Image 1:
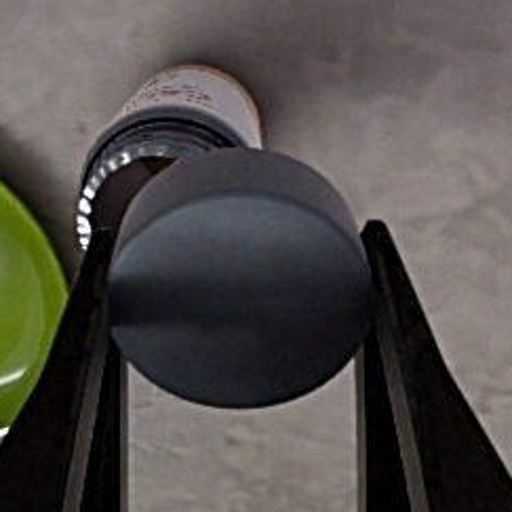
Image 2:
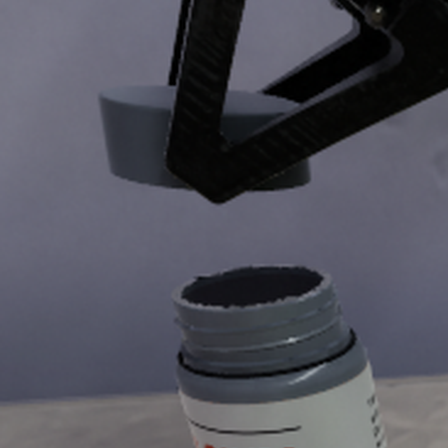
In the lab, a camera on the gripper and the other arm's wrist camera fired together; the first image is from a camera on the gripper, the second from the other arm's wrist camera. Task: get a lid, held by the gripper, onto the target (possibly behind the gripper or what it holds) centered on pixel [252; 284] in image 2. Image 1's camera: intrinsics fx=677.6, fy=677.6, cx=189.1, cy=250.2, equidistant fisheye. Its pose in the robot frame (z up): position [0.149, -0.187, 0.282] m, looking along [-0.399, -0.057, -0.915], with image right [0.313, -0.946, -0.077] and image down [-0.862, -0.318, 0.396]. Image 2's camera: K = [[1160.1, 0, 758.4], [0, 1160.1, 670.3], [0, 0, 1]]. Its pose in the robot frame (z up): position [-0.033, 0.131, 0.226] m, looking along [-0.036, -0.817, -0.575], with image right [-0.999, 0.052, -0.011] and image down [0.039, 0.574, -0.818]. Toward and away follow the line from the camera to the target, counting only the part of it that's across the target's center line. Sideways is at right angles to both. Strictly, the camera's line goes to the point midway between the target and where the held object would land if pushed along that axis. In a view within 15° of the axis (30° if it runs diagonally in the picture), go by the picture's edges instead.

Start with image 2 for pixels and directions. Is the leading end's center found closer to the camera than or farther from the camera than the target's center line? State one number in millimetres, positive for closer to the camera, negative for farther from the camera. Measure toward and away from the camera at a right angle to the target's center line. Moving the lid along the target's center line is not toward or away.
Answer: -19
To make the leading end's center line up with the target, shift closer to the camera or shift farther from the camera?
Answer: Closer
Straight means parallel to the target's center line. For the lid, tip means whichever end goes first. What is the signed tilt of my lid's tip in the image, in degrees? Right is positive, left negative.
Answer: -8°
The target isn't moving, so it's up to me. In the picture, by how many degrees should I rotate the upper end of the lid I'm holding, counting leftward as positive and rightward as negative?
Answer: 8°
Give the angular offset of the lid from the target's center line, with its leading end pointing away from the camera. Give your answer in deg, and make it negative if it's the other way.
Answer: -1
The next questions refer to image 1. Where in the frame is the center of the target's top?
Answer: (161,228)
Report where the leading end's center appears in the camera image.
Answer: (239,260)
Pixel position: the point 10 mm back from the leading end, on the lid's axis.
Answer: (239,289)
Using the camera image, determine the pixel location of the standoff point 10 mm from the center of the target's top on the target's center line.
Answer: (156,245)
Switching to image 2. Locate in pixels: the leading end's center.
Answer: (213,173)
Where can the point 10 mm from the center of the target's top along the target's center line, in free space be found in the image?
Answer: (242,246)
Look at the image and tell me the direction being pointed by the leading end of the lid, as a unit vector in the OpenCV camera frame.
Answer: [-0.11, 0.85, 0.52]
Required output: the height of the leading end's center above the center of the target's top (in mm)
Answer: 25
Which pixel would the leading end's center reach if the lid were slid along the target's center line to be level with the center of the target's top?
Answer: (238,267)
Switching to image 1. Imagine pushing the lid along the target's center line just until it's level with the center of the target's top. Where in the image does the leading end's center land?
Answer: (240,217)
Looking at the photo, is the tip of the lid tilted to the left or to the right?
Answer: To the left.
